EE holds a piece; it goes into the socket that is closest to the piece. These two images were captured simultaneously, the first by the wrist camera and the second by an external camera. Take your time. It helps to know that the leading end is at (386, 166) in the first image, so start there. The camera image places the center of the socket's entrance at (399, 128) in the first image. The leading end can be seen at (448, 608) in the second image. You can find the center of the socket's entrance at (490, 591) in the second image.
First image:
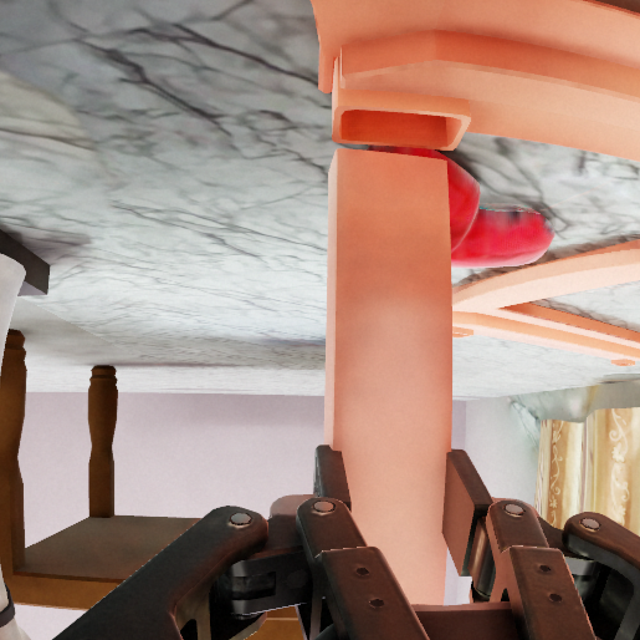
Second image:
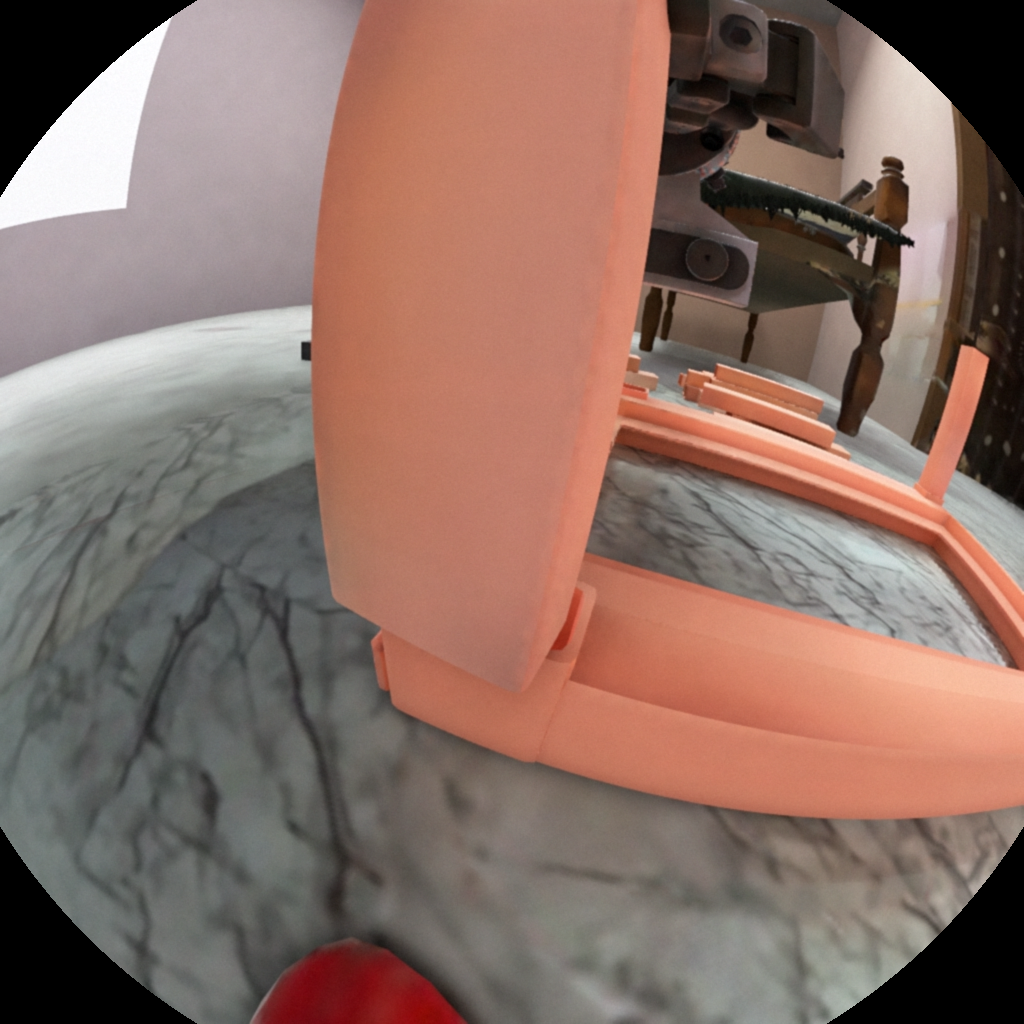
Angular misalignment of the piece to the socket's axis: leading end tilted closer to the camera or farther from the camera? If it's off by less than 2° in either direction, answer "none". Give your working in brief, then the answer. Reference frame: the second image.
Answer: Leading end at (448, 608)
50 mm back along its center line: (474, 274)
If it were straight, that would be at (471, 273)
The difference has a component of 0.5 px farther from the camera
At about 0.71 px/mm, that's 0.5 / 0.71 = 0.7 mm
Its tail end leans asin(0.7 / 50) = 1° that way, so its leading end points closer to the camera
=> none
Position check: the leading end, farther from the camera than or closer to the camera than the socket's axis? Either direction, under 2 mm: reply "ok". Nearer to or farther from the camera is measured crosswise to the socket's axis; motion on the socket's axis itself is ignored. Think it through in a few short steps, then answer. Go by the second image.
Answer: The second image: leading end at (448, 608), socket at (490, 591)
The first image: leading end at (386, 166), socket at (399, 128)
Let g be the gap along the axis, d the offset away from the second image's camera, and s the offset to the right in the second image
s ≈ -7.4 mm
In the second image it looks -3.6 mm out along the axis: 0.76 g + 0.65 d + 0.04 s = -3.6
In the first image it looks 12.8 mm out along the axis: 0.87 g - 0.48 d - 0.1 s = 12.8
Solving: g = 6.7 mm, d = -12.9 mm
=> closer
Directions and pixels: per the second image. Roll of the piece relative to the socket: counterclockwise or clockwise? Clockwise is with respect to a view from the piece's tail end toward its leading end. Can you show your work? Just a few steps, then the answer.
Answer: Across its leading end, its midline runs from (366, 568) to (548, 651)
Matched to the socket, that would run from (360, 573) to (552, 644)
So it's rolled about 5° clockwise
=> clockwise
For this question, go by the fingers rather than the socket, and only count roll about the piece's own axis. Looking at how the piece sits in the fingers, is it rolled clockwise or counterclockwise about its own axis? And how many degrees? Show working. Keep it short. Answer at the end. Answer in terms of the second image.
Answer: Across its leading end, its midline runs from (366, 568) to (548, 651)
Square in the fingers, that would run from (362, 571) to (551, 647)
So it's rolled about 3° clockwise
=> clockwise, 3°
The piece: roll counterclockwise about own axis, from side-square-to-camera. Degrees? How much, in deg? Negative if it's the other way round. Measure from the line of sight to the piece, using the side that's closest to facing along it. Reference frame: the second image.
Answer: -31
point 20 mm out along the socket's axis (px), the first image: (401, 185)
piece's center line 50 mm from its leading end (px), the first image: (388, 313)
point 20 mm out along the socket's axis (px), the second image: (500, 504)
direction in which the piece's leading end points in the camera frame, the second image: [-0.12, 0.87, 0.48]
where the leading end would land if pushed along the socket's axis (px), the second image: (447, 635)
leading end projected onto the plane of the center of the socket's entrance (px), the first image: (386, 149)
